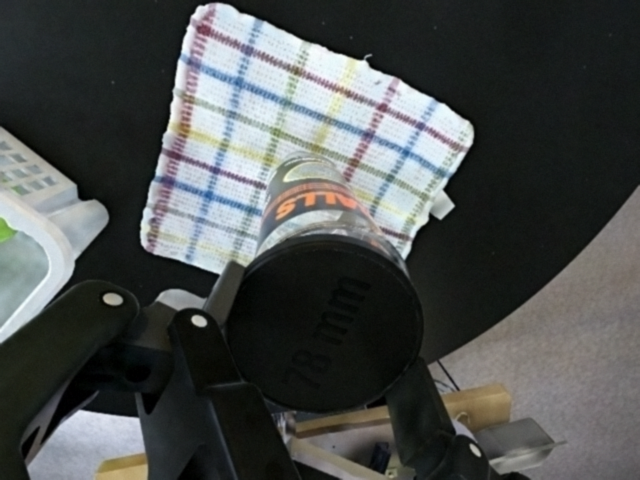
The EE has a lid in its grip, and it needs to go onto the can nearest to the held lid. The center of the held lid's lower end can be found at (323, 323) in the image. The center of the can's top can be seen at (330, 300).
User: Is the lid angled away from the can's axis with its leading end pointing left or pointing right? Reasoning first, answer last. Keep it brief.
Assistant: Leading end at (323, 323)
10 mm back along its center line: (324, 338)
If it were straight, that would be at (325, 339)
The difference has a component of 1.3 px left
At about 2.6 px/mm, that's 1.3 / 2.6 = 0.5 mm
Its rear end leans asin(0.5 / 10) = 3° that way, so its leading end points right
Answer: right
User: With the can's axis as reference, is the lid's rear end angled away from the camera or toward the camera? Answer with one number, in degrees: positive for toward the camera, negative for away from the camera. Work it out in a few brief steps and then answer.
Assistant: If it were straight, the lid would be seen about 38° from end-on
It's seen about 34° from end-on
Its rear end leans 38 - 34 = 4° toward the camera, so its leading end points away from the camera
Answer: 4
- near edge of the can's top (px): (316, 223)
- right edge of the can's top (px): (411, 284)
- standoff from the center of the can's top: 15.9 mm
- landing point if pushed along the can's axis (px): (319, 302)
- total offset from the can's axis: 5.0 mm
